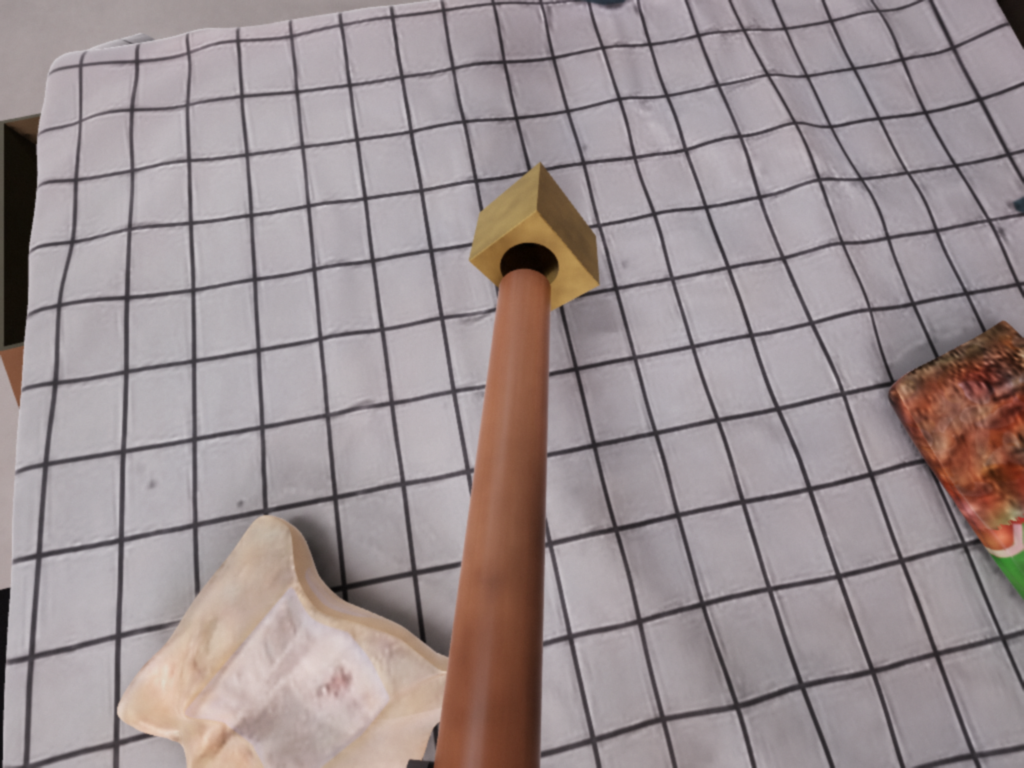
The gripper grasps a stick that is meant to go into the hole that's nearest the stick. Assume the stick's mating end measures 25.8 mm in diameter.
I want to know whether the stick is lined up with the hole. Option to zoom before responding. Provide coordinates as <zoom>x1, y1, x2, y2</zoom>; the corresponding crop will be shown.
<zoom>410, 220, 690, 500</zoom>
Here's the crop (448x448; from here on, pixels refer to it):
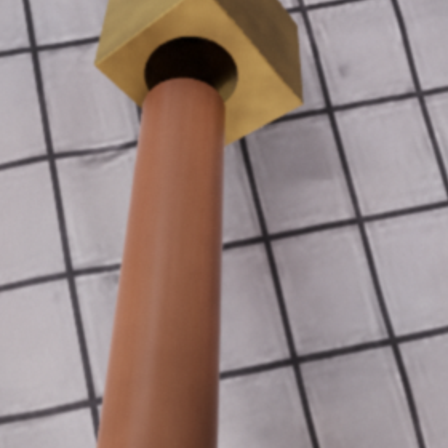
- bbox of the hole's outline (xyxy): [144, 36, 238, 113]
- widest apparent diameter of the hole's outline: 94 px
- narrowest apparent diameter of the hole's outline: 77 px
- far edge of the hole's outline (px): [187, 113]
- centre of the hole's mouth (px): [190, 77]
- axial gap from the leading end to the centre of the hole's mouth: 3 mm
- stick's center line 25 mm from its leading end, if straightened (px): [178, 169]
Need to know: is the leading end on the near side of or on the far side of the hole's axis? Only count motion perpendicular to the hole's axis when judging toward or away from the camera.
far side
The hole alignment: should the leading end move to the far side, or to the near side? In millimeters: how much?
near side, 10 mm
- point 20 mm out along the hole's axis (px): [187, 123]
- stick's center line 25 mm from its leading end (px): [179, 169]
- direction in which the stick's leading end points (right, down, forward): [0.07, -0.83, 0.56]
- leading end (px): [184, 110]
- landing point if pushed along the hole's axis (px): [184, 103]
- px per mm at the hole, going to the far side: 2.7
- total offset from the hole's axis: 10 mm
